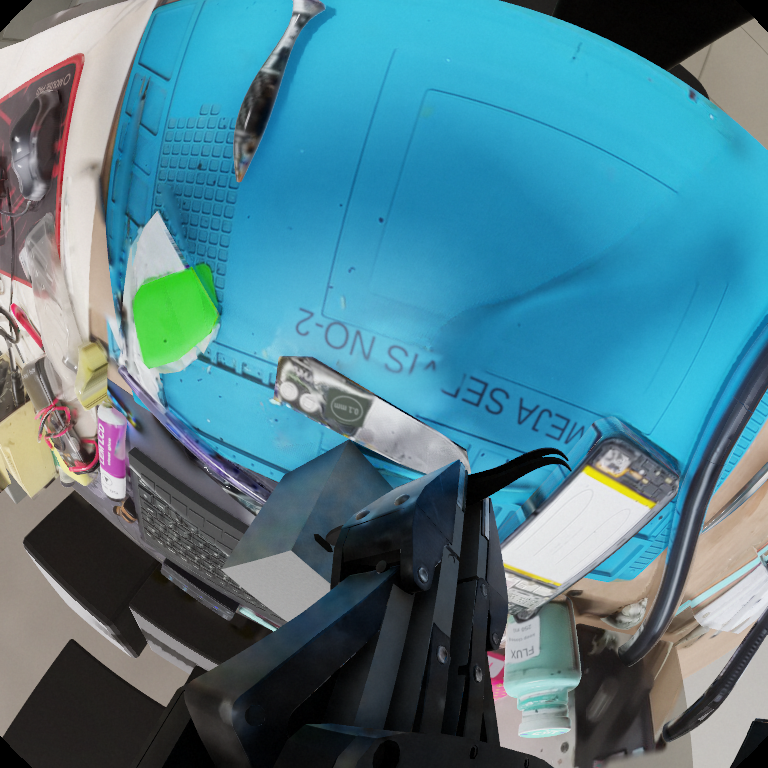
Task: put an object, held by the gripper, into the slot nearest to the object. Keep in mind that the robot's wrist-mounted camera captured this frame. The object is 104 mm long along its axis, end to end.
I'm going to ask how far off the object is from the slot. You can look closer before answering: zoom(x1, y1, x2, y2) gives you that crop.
zoom(280, 490, 380, 590)
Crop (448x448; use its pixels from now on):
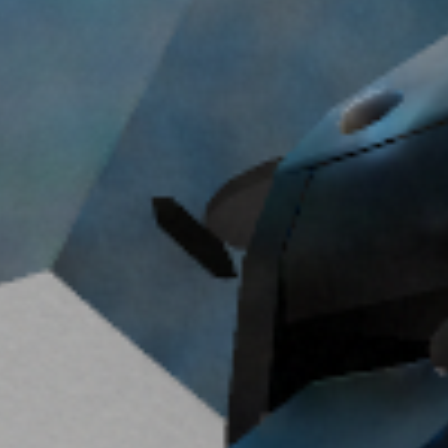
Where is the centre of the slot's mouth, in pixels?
[194, 238]
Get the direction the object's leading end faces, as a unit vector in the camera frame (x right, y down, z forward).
[-0.77, 0.47, 0.43]
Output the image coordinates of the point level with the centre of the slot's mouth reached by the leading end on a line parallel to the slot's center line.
[204, 233]
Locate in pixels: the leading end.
[220, 228]
